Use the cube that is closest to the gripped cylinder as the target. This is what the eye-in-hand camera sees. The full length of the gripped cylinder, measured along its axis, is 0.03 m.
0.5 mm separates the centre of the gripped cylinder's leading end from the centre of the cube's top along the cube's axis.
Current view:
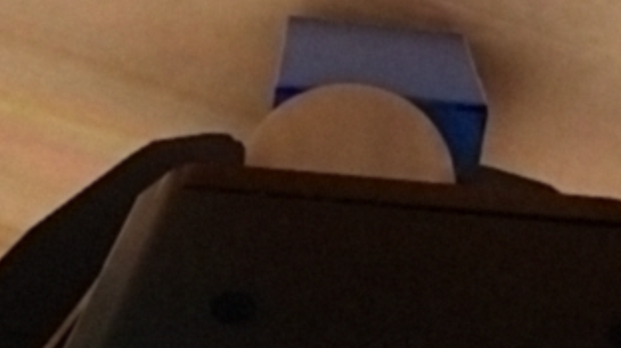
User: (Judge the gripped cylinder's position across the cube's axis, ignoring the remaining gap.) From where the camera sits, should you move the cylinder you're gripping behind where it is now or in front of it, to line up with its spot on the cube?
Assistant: Behind
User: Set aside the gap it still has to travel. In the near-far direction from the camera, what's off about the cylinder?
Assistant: It's too near the camera.
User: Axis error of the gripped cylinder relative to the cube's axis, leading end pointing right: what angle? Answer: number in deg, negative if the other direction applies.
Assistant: 1
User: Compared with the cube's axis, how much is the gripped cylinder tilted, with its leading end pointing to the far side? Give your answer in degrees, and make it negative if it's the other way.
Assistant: 1
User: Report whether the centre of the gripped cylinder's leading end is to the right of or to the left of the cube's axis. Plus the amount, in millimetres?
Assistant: Left, 3.0 mm
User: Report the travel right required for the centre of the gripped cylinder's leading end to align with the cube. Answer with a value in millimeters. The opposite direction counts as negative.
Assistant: 3.0
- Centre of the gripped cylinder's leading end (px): (345, 183)
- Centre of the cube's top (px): (368, 199)
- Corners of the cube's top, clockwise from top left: (272, 84), (491, 105), (458, 306), (248, 292)
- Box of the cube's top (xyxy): [248, 84, 491, 306]
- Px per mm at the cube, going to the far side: 6.7
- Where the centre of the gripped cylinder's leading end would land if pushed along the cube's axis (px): (346, 181)
